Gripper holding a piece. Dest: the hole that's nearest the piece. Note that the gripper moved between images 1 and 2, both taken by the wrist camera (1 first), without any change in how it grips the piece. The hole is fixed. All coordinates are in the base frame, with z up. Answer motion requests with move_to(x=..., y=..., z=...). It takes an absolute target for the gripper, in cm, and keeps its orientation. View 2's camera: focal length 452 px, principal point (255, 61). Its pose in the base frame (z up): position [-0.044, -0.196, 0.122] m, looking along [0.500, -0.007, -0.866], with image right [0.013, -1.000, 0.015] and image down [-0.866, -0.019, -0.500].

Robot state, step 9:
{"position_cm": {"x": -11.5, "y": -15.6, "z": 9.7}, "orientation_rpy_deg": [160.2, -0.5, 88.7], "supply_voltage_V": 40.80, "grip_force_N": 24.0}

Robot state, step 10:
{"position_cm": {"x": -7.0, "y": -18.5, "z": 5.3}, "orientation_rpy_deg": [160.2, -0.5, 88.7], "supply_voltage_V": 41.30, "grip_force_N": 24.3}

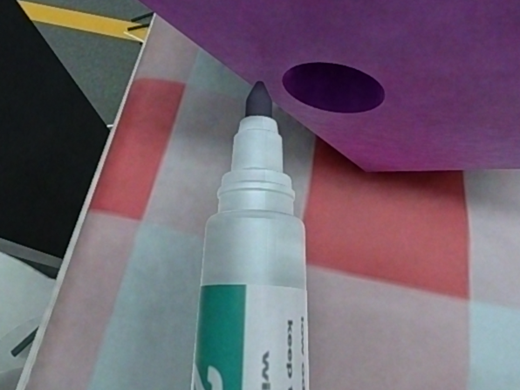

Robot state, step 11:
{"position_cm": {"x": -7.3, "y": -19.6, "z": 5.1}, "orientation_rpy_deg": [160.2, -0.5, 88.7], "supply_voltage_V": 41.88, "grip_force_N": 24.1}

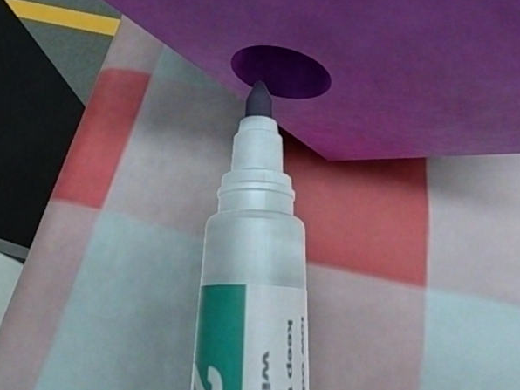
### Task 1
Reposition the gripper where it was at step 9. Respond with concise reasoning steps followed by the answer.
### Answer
Now at {"x": -7.3, "y": -19.6, "z": 5.1}
Move by {"x": -4.2, "y": 4.0, "z": 4.6}
x: -7.3 - 4.2 = -11.5
y: -19.6 + 4.0 = -15.6
z: 5.1 + 4.6 = 9.7
So: move_to(x=-11.5, y=-15.6, z=9.7)
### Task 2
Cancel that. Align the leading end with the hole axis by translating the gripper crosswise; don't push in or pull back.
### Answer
move_to(x=-7.4, y=-19.9, z=5.1)
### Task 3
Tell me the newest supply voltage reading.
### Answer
41.88 V
